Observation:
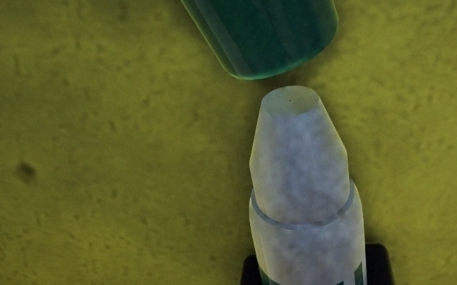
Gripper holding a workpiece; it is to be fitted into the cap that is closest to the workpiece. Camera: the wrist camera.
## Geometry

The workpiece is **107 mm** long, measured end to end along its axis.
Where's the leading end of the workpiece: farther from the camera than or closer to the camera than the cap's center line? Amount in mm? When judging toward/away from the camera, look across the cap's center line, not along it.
Closer, 0.2 mm
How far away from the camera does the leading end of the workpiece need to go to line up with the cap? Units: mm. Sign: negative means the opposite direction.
0.2
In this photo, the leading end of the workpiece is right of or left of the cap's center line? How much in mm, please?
Left, 2.1 mm
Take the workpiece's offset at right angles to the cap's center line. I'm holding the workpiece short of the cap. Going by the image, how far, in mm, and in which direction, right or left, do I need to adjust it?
2.1 mm, right
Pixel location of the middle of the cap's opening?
[281, 44]
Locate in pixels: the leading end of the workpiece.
[289, 100]
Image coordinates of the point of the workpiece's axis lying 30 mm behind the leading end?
[310, 253]
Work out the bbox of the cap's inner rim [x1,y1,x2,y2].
[229, 14, 335, 77]
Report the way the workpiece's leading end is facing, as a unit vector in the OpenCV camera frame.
[-0.14, -0.87, -0.48]
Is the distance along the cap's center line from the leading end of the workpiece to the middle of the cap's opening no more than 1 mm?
No
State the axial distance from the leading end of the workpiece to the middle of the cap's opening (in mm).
8.2 mm
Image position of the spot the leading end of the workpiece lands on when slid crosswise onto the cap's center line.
[303, 93]
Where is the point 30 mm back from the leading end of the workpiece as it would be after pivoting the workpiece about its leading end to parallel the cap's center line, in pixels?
[356, 242]
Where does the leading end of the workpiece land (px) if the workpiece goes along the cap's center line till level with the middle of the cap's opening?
[266, 51]
